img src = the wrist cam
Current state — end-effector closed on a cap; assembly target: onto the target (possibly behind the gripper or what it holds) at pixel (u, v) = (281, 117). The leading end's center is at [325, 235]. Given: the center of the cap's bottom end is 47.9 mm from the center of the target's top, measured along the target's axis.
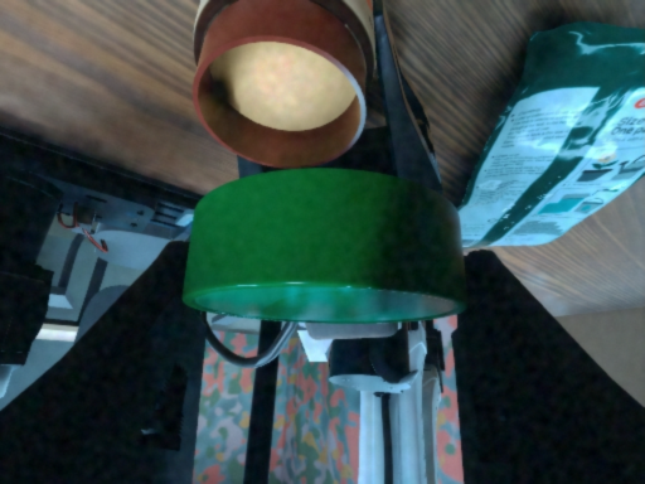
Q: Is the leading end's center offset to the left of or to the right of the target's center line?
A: right
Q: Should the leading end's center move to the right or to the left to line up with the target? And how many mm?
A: left, 16 mm
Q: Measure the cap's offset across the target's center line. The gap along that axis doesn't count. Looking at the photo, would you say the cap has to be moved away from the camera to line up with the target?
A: Yes
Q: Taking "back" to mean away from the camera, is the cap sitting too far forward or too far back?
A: too far forward
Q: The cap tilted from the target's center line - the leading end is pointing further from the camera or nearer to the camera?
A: nearer
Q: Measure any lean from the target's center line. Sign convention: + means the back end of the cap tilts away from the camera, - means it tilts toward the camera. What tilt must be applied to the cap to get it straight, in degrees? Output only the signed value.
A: -3.8
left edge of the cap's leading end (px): [198, 227]
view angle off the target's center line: 46.5°
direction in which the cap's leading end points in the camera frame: [0.02, -0.94, 0.33]
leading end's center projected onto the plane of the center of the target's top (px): [329, 102]
